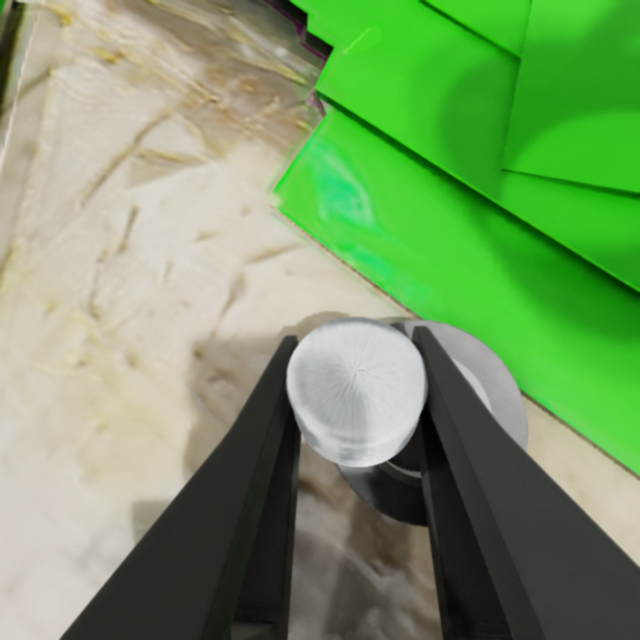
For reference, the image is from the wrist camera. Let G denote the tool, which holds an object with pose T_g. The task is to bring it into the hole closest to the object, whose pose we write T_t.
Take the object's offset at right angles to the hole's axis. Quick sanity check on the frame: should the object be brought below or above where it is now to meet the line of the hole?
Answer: Below
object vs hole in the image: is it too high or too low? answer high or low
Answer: high
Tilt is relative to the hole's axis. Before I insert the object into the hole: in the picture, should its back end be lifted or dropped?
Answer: Dropped
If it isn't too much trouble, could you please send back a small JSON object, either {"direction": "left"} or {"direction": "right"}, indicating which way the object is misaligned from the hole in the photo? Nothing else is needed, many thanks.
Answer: {"direction": "left"}
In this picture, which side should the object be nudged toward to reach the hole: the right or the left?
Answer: It should be nudged toward the right.
